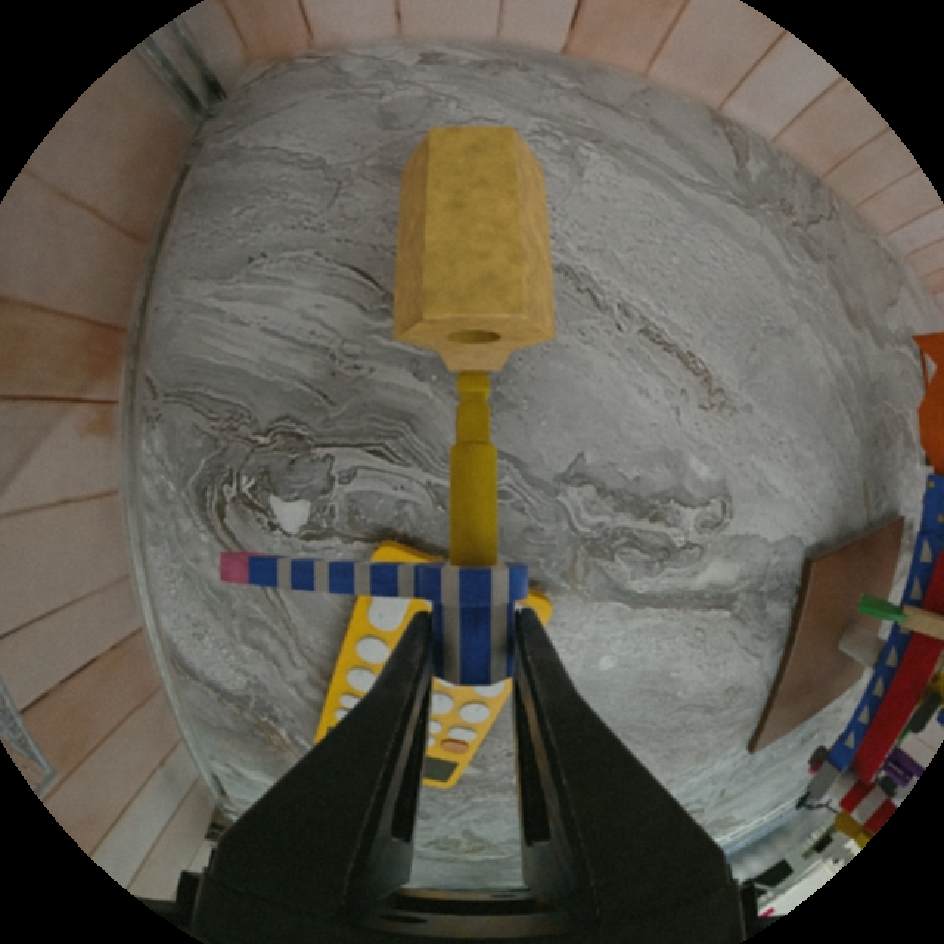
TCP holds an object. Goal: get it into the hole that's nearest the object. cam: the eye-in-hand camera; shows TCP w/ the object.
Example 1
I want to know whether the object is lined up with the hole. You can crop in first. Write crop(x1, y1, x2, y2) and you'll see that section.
crop(380, 290, 600, 510)
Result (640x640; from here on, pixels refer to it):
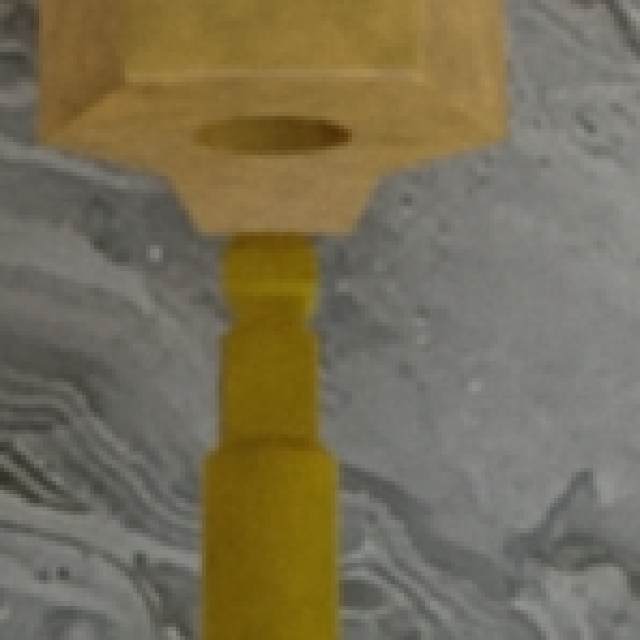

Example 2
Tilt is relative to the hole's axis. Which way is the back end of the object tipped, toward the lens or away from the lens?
Toward the lens

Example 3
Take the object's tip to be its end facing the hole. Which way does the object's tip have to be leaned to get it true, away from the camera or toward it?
Toward

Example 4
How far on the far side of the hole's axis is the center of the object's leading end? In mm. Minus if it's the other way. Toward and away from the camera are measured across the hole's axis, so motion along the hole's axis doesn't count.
3.1

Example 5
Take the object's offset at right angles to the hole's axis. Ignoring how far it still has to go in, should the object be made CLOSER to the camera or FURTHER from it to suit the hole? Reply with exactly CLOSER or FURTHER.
CLOSER

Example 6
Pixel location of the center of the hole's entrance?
(272, 136)

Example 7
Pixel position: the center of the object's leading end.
(269, 243)

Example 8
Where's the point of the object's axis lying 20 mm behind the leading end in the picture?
(270, 450)

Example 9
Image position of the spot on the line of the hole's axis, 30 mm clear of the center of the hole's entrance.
(274, 461)

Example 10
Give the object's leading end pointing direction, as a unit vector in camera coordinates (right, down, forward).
[0.00, -0.99, 0.16]

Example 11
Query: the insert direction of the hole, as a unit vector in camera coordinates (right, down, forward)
[-0.01, -0.99, -0.12]

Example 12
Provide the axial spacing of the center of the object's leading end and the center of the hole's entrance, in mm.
9.6

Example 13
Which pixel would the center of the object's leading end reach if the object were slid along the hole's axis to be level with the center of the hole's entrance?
(268, 144)

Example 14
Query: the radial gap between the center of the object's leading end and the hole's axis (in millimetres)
3.2
